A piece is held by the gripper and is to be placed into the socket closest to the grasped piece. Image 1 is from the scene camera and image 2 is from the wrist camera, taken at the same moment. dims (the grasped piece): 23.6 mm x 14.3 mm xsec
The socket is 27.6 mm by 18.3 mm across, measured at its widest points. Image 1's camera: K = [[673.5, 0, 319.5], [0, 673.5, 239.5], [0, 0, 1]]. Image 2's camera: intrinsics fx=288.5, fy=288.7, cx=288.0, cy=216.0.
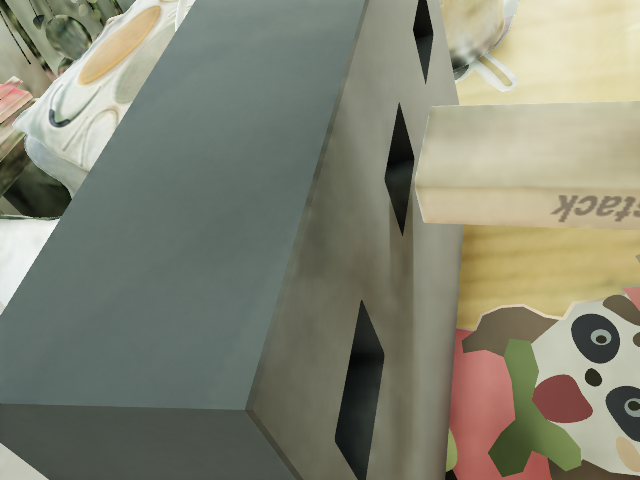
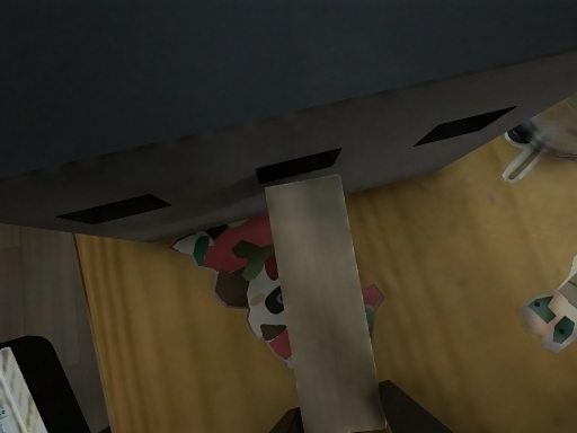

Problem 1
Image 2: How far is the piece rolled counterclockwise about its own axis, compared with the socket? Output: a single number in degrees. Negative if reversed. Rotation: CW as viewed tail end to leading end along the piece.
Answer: 8
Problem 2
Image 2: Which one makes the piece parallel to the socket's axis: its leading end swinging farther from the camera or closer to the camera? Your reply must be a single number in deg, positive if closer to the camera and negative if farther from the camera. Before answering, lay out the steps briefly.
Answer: Leading end at (302, 184)
50 mm back along its center line: (329, 337)
If it were straight, that would be at (344, 337)
The difference has a component of 2.6 px farther from the camera
At about 0.98 px/mm, that's 2.6 / 0.98 = 2.7 mm
Its tail end leans asin(2.7 / 50) = 3° that way, so its leading end points closer to the camera
Answer: -3
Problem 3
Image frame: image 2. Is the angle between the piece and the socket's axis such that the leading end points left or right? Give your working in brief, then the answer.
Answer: Leading end at (302, 184)
50 mm back along its center line: (329, 337)
If it were straight, that would be at (344, 337)
The difference has a component of 15.3 px left
At about 3.21 px/mm, that's 15.3 / 3.21 = 4.8 mm
Its tail end leans asin(4.8 / 50) = 6° that way, so its leading end points right
Answer: right
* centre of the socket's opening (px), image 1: (400, 167)
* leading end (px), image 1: (426, 164)
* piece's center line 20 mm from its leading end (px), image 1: (516, 164)
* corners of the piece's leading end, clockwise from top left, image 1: (430, 104), (438, 146), (423, 224), (412, 184)
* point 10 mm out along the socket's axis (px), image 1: (443, 163)
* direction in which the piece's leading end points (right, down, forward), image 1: [-0.93, -0.05, 0.36]
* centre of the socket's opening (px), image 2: (297, 167)
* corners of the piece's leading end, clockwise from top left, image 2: (264, 187), (340, 173), (336, 181), (270, 193)
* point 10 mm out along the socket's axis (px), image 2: (305, 195)
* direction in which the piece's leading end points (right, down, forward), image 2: [-0.16, -0.98, 0.08]
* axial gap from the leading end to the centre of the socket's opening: 6.1 mm
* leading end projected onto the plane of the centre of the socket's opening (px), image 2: (297, 167)
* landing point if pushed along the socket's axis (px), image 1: (400, 166)
